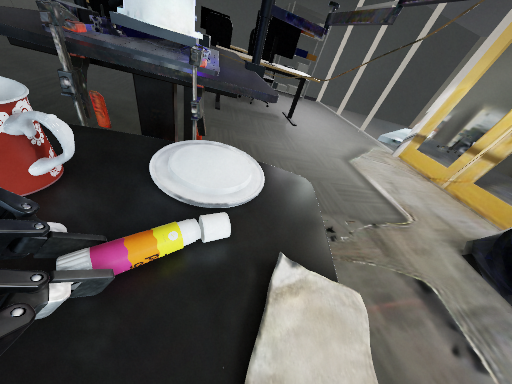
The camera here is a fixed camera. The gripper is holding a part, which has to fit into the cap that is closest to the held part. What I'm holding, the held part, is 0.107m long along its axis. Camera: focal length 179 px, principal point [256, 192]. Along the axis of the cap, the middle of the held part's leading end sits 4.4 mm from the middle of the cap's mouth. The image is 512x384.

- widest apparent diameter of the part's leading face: 21 px
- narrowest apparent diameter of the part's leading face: 7 px
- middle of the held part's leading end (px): [196, 228]
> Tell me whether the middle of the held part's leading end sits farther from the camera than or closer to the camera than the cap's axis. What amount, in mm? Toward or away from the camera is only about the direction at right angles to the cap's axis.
Unclear from this view: probably between 5.0 mm closer and 21.0 mm farther. I'd look again from closer, or from another side.
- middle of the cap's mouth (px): [201, 229]
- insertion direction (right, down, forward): [0.88, -0.09, 0.47]
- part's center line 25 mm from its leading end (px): [174, 236]
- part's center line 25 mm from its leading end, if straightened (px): [172, 232]
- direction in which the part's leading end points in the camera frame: [0.75, -0.21, 0.62]
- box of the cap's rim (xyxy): [199, 216, 204, 241]
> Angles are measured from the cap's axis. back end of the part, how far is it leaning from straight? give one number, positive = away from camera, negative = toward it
-9.6°
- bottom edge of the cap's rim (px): [203, 241]
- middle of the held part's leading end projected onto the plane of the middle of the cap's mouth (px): [200, 227]
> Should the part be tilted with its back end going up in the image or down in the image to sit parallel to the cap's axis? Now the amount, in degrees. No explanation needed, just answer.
9.3° up
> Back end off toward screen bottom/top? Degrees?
Toward screen bottom, 9.3°
